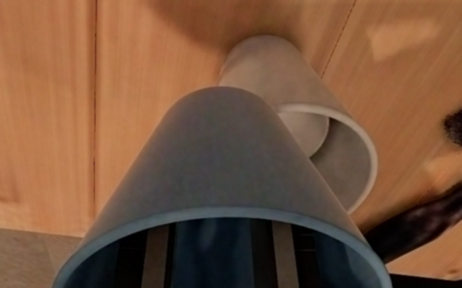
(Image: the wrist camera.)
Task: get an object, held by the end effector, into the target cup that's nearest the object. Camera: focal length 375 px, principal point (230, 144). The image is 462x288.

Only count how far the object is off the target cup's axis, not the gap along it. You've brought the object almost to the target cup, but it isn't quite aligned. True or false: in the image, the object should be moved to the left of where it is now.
False

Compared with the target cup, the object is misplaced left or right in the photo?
Left

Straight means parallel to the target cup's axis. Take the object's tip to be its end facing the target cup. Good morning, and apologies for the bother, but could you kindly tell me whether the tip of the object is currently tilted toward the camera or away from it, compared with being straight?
Away

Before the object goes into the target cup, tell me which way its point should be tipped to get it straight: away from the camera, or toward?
Toward

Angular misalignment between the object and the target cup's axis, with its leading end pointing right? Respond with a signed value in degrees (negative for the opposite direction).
-0.4

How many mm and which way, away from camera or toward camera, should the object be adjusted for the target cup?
38 mm away from the camera.

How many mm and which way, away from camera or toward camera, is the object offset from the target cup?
38 mm toward the camera.

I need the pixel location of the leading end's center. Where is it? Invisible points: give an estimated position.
(221, 138)

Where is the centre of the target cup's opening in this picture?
(282, 184)

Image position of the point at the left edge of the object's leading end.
(161, 144)

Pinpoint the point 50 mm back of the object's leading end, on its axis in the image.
(221, 231)

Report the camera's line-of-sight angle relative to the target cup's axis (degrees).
47.9 degrees

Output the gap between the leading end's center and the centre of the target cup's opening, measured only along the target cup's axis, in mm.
5 mm

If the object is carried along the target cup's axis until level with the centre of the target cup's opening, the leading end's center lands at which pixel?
(221, 130)
